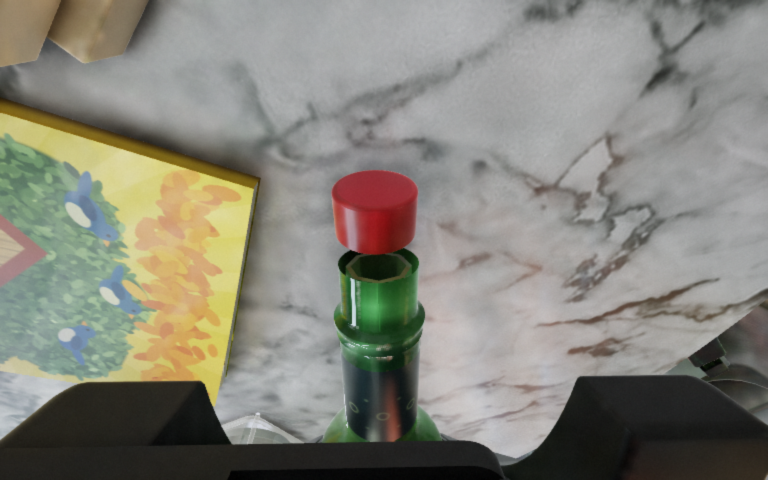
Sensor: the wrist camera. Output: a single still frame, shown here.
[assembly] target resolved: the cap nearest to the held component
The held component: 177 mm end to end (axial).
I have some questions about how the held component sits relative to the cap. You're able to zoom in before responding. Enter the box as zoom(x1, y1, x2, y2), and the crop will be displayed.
zoom(210, 120, 570, 480)
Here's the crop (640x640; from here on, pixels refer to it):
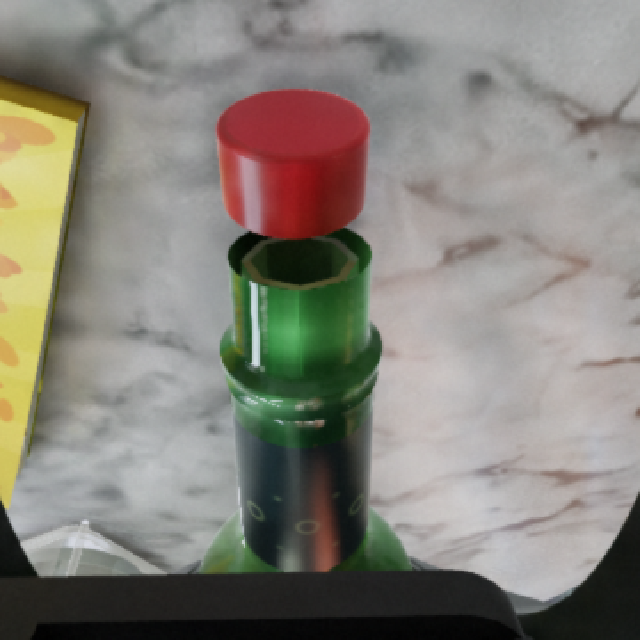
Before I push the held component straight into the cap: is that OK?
Not yet. Tilt the held component's back end 12° away from the camera, pivoting on its leading end. Move the held component 0.6 mm left and 9.6 mm away from the camera. Then slide it straight in.
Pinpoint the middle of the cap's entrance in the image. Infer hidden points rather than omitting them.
(294, 195)
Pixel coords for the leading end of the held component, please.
(299, 251)
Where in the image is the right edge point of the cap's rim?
(363, 193)
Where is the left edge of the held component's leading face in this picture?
(227, 253)
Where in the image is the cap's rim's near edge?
(295, 238)
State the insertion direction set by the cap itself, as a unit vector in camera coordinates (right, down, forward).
[0.00, -0.80, -0.60]
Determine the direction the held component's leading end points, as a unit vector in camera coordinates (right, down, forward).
[-0.01, -0.91, -0.42]
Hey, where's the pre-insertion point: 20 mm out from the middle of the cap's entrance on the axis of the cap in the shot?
(296, 283)
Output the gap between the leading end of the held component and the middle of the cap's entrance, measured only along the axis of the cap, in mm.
4.1
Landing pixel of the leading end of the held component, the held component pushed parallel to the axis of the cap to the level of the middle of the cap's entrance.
(299, 231)
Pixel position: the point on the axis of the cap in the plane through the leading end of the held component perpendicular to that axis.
(295, 214)
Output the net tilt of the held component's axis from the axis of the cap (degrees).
12
